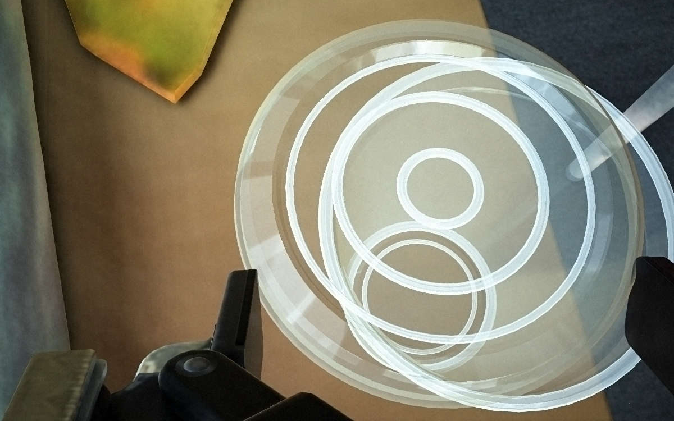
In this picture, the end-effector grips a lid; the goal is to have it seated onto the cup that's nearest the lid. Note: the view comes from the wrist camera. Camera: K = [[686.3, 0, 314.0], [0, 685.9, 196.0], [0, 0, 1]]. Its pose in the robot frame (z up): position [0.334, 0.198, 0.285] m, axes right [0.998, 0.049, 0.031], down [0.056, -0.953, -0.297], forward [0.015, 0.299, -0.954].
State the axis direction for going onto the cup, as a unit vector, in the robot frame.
[0.00, 0.00, -1.00]
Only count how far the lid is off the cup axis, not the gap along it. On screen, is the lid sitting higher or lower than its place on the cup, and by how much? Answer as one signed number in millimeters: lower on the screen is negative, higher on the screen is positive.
+2.8 mm
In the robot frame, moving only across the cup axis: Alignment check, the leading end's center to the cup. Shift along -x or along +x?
+x
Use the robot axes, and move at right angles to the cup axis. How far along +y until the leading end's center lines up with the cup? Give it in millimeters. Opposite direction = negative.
-1.8
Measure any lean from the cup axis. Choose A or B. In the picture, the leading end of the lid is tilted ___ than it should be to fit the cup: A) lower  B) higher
A
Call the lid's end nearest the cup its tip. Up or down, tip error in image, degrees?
Down 4°
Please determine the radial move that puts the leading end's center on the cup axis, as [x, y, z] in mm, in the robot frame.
[18.9, -1.8, 0.0]
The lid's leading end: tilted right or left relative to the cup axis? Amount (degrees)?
Right, 1°
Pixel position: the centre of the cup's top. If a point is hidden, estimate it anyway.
(502, 219)
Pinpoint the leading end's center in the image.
(434, 200)
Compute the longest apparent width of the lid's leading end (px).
406 px
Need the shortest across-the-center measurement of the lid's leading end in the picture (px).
369 px
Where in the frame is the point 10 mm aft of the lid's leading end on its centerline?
(442, 184)
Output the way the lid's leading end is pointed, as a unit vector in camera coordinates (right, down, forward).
[-0.02, 0.36, 0.93]
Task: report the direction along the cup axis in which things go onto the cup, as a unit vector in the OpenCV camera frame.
[-0.03, 0.30, 0.95]
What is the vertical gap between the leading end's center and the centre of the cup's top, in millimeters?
7.3 mm
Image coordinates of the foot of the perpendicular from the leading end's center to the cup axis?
(511, 211)
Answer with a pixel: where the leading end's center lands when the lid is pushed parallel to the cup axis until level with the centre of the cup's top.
(428, 208)
